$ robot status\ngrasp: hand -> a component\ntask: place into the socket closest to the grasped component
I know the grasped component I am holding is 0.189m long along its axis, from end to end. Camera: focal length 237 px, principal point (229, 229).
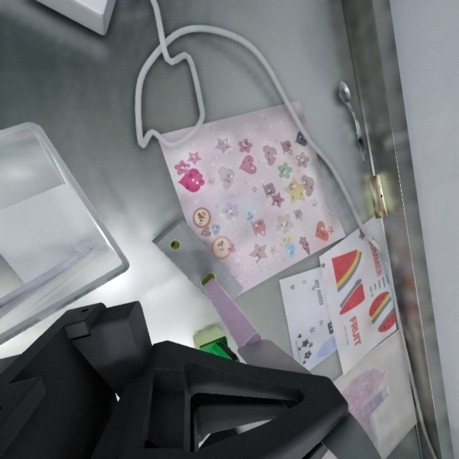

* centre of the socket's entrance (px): (208, 280)
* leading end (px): (209, 283)
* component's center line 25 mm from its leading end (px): (215, 293)
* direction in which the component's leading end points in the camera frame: [-0.31, -0.11, 0.94]
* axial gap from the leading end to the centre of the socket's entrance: 5 mm
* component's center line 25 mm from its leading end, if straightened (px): (218, 290)
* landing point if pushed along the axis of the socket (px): (207, 282)
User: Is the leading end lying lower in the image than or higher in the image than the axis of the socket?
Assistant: lower
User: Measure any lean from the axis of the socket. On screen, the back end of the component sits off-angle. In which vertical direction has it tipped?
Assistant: Down
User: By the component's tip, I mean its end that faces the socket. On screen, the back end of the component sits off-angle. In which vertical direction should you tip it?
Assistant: Up
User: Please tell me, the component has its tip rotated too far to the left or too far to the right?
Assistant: Too far to the right.
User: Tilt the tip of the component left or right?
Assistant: Left
